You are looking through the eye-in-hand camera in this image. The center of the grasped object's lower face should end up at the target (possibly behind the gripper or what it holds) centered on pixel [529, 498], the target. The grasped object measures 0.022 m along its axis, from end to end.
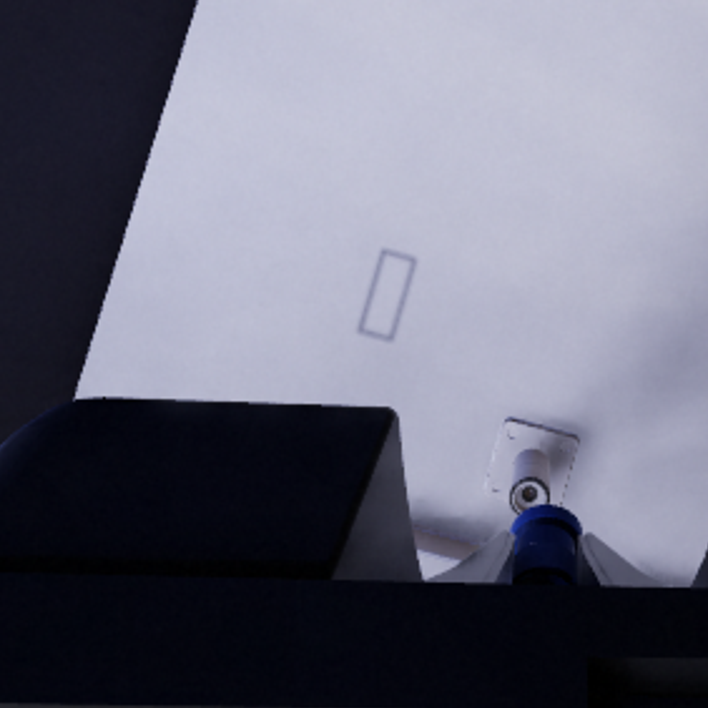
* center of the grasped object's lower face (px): [546, 533]
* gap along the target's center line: 12.9 mm
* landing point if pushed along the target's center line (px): [546, 500]
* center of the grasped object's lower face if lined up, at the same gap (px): [527, 531]
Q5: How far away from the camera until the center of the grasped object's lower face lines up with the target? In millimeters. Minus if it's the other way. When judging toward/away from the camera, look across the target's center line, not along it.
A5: -0.4
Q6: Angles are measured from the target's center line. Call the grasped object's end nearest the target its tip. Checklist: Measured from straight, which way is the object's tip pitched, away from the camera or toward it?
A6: The tip is pitched 15° toward the camera.
